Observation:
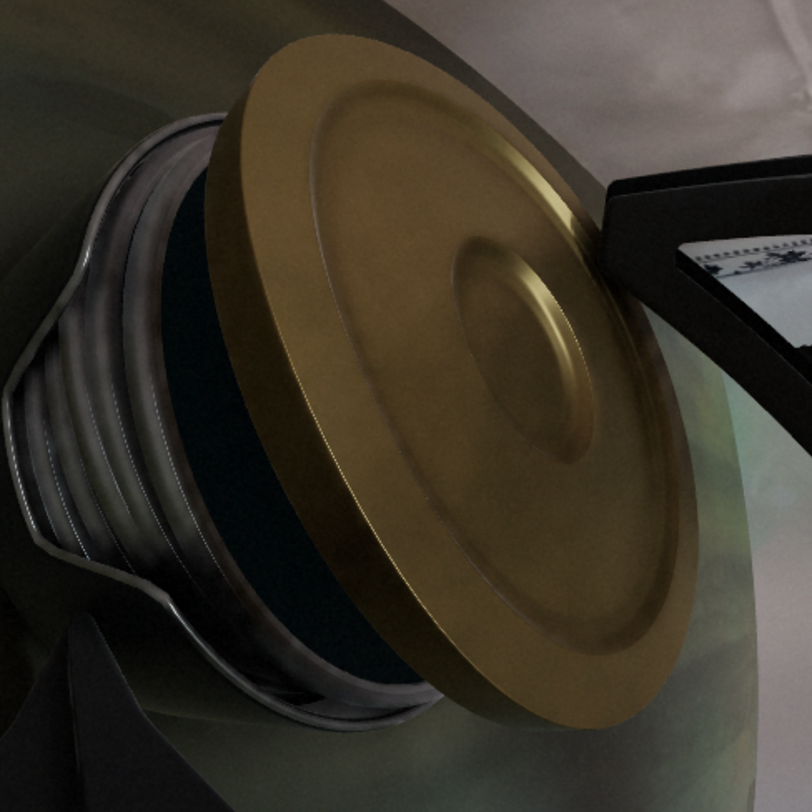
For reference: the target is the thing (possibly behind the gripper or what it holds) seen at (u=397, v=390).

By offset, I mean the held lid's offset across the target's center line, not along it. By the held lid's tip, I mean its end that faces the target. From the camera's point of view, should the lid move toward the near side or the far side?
Toward the far side.
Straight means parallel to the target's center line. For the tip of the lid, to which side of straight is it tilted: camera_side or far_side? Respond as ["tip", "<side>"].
["tip", "far_side"]
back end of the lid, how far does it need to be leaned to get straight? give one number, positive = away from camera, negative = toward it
+2.8°
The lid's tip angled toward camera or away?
away
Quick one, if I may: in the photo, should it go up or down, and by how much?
Up, 1 mm
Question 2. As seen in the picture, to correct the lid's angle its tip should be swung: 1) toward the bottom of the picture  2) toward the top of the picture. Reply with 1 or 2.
2
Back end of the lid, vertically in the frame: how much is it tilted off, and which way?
7.1°, up
